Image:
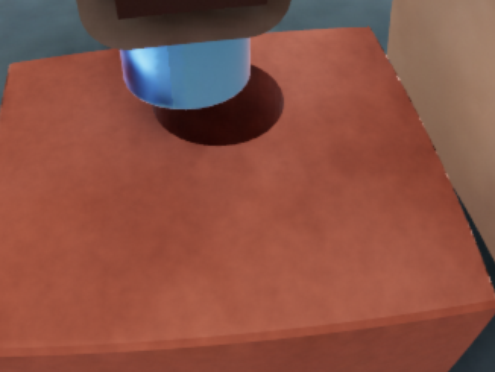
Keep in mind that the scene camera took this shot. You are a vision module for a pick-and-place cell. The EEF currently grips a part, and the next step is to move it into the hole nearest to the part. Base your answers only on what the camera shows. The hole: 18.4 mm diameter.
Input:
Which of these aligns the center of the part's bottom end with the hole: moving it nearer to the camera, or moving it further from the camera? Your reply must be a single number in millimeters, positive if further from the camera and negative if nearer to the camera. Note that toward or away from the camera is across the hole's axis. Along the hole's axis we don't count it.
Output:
-1.4

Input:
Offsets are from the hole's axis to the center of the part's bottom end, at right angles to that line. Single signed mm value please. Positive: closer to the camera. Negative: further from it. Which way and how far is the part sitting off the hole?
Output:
-1.4

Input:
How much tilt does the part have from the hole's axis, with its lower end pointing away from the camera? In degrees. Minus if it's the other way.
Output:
-5.2

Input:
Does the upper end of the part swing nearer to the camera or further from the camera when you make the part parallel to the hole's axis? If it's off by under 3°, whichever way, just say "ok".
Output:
nearer

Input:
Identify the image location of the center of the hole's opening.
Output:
(217, 98)

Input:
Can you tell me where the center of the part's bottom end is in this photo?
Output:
(187, 73)

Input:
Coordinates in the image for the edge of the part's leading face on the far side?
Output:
(186, 42)

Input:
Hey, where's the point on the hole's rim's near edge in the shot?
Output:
(221, 146)

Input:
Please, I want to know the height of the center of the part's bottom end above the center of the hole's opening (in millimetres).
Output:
3.6 mm

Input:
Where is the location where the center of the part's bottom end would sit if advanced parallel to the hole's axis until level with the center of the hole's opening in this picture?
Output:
(188, 93)

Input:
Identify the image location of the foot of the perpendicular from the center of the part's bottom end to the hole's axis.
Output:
(217, 78)
